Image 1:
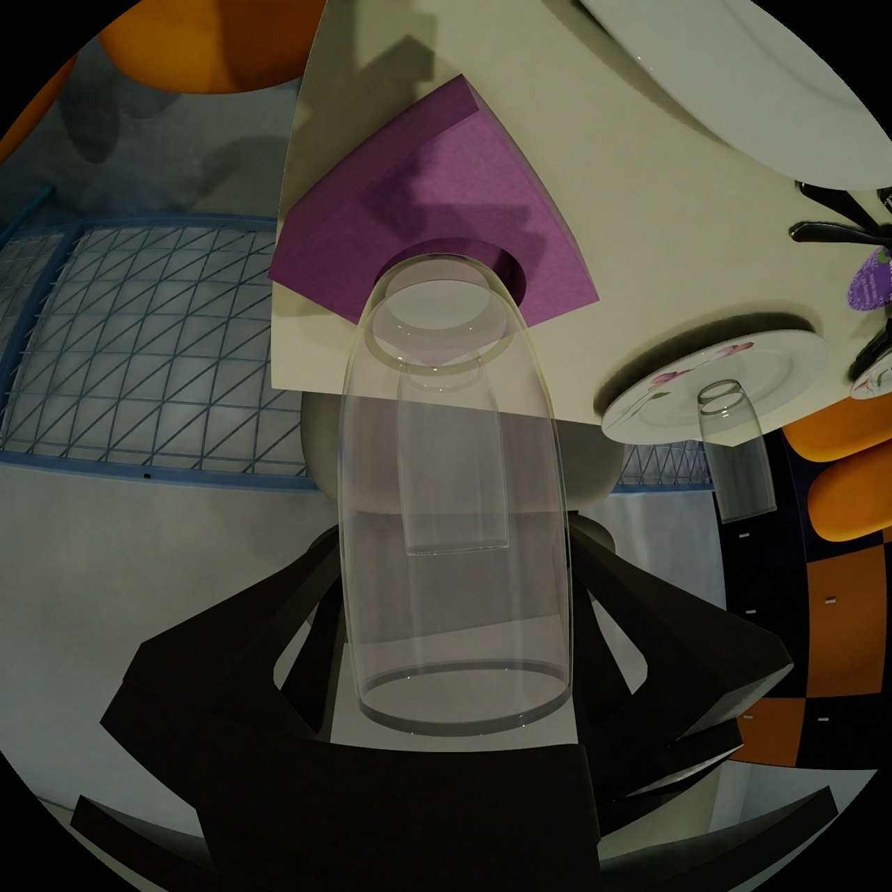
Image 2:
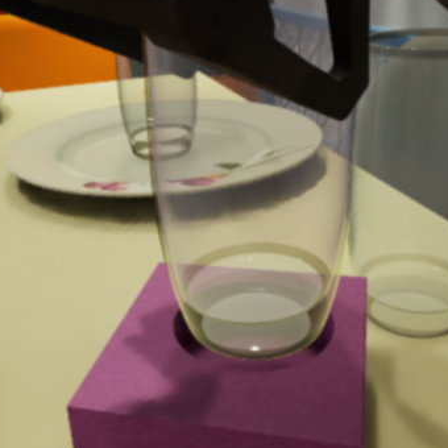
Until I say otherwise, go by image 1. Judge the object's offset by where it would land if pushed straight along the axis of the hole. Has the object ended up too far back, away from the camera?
No

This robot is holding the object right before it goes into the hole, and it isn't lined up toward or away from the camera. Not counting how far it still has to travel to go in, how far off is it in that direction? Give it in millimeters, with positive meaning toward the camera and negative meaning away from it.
+3.5 mm

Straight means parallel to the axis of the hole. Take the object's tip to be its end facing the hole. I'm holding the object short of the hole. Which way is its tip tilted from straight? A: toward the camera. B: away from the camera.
B

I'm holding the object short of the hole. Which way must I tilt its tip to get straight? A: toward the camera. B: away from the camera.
A

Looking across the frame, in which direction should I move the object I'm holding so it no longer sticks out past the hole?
To the right.

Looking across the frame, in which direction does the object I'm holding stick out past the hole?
To the left.

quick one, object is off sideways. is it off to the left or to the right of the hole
to the left
